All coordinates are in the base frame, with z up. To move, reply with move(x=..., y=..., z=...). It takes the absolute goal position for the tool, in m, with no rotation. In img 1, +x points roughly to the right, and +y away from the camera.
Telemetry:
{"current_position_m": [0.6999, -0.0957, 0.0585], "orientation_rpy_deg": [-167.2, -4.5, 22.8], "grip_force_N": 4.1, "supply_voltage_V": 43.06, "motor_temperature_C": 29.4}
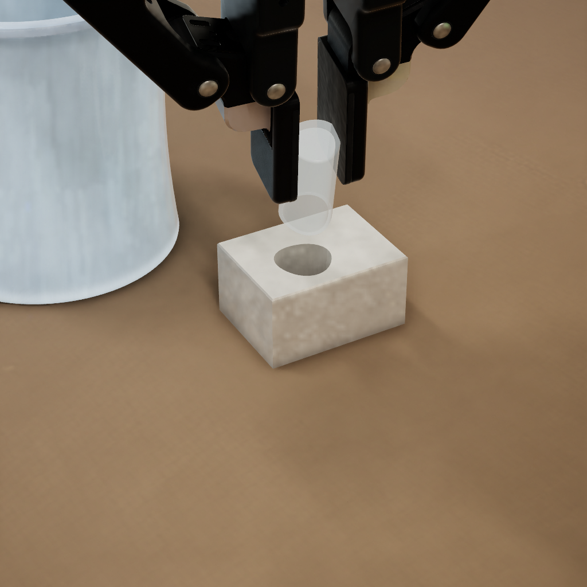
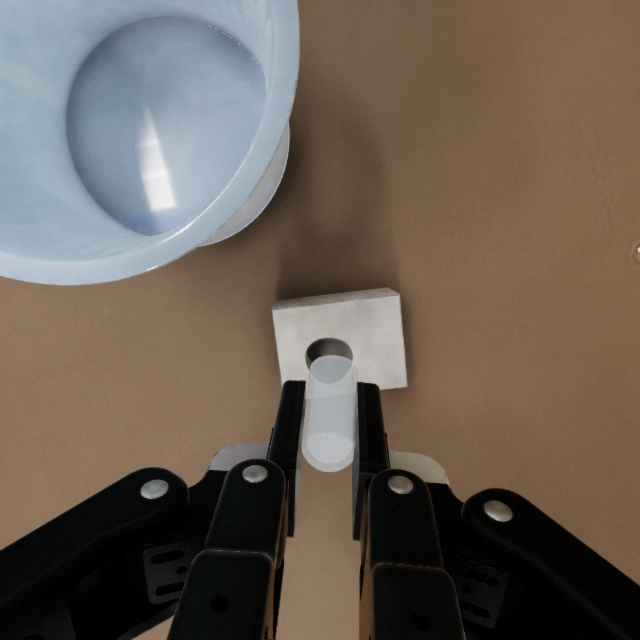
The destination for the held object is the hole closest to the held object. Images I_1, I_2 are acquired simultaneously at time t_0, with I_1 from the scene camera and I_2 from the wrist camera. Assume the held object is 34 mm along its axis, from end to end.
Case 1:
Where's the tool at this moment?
[0.6999, -0.0957, 0.0585]
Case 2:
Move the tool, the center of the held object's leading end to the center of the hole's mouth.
move(x=0.6992, y=-0.0956, z=0.0425)
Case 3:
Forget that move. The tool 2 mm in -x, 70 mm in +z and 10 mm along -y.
move(x=0.6979, y=-0.1057, z=0.1285)
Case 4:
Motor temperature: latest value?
29.4 C
